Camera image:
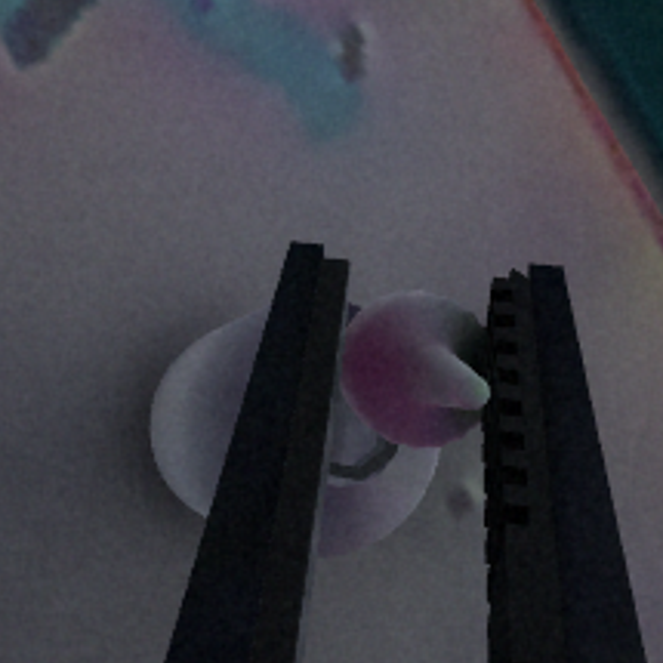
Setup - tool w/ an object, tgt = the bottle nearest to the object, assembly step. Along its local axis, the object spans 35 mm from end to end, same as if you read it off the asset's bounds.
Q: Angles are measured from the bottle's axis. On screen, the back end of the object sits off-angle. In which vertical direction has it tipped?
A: Down
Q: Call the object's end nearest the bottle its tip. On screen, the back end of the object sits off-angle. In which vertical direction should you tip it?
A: Up
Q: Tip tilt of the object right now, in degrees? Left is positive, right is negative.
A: -5°
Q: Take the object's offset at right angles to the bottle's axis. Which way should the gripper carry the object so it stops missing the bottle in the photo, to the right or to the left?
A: It should carry it to the left.
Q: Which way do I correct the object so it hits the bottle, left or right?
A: left
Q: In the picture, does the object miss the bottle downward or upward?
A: It misses upward in the picture.
